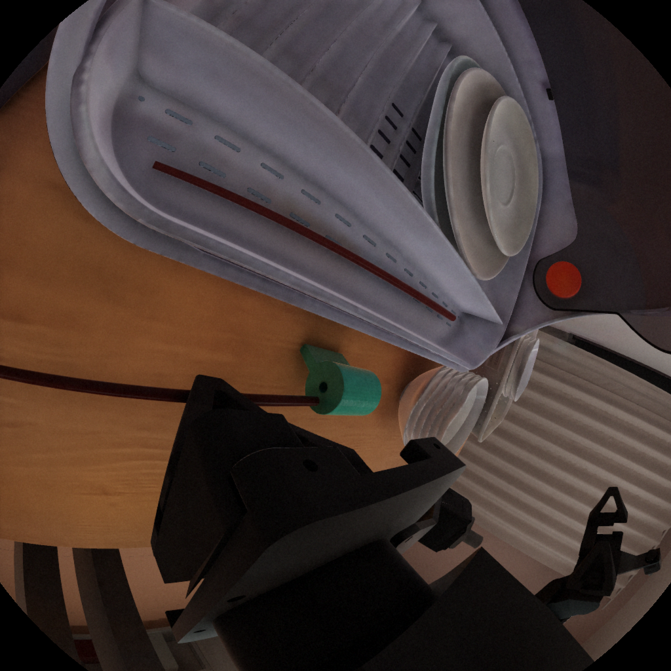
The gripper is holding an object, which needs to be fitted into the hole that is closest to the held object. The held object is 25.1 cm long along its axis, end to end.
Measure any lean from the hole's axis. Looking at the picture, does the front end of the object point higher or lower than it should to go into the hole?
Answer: higher

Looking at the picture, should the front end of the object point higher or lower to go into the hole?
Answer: lower

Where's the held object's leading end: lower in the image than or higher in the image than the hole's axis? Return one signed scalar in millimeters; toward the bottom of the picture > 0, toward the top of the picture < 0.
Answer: 9

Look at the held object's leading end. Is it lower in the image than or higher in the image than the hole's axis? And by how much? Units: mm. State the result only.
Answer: lower, 9 mm

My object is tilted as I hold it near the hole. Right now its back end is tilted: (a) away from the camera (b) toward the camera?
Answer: b

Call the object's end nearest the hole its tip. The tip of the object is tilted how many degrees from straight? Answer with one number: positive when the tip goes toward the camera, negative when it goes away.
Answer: -4°

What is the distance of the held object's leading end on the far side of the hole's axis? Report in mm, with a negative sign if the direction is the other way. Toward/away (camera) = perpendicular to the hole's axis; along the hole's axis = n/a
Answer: 1

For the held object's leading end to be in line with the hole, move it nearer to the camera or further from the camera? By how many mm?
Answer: nearer, 1 mm
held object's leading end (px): (315, 400)
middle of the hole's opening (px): (323, 387)
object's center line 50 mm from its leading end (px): (251, 399)
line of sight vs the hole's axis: 44 degrees
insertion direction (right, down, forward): [0.66, 0.22, 0.72]
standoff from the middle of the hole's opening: 4 mm
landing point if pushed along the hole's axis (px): (320, 401)
